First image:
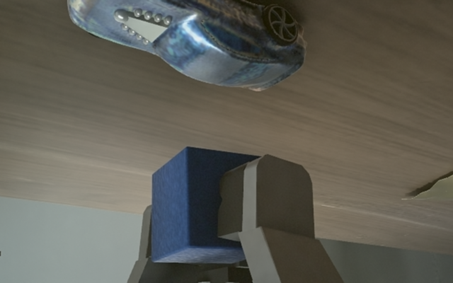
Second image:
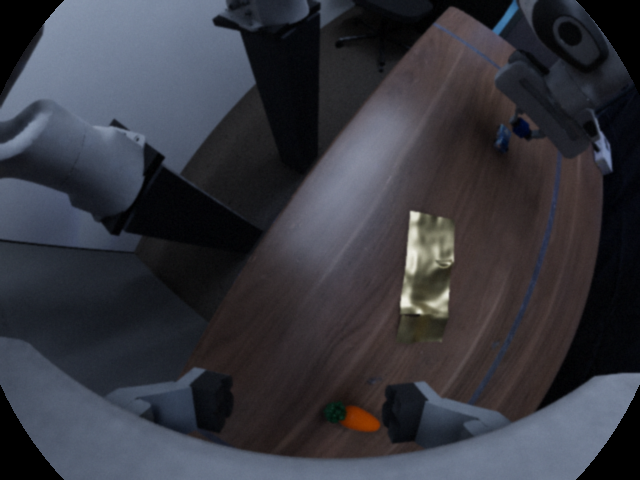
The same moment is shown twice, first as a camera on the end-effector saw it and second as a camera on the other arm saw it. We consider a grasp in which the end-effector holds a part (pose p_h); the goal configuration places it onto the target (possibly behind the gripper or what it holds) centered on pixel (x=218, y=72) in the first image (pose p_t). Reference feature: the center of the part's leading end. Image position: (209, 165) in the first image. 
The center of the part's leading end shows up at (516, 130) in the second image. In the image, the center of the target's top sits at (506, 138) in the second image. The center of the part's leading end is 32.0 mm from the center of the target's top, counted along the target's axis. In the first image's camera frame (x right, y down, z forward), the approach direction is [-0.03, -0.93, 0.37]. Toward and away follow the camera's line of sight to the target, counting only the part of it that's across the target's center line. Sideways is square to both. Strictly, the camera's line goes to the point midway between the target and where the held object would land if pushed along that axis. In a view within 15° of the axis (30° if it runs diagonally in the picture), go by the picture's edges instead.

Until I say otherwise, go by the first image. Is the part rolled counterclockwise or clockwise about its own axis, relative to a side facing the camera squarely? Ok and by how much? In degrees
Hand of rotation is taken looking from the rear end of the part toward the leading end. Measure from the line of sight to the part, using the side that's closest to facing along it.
26.7 degrees clockwise
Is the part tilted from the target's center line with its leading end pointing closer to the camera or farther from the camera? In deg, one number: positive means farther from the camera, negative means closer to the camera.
-0.7
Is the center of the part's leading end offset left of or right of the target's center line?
left
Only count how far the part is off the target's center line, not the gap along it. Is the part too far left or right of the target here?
left
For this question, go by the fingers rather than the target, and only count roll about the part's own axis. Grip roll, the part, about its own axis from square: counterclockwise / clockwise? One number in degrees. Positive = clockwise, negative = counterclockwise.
-9.6
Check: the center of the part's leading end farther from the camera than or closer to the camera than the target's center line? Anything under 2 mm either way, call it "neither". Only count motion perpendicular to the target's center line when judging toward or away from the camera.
closer
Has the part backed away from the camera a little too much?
No
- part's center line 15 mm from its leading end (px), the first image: (211, 219)
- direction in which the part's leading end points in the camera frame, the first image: [-0.05, -0.93, 0.35]
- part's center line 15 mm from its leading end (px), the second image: (521, 127)
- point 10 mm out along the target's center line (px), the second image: (509, 136)
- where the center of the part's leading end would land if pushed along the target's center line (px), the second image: (507, 137)
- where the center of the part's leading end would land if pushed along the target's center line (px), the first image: (207, 64)
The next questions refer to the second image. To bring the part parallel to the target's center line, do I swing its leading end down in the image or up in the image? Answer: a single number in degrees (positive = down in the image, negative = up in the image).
0.4
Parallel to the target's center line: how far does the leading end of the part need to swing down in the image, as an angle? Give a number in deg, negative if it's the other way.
0.4
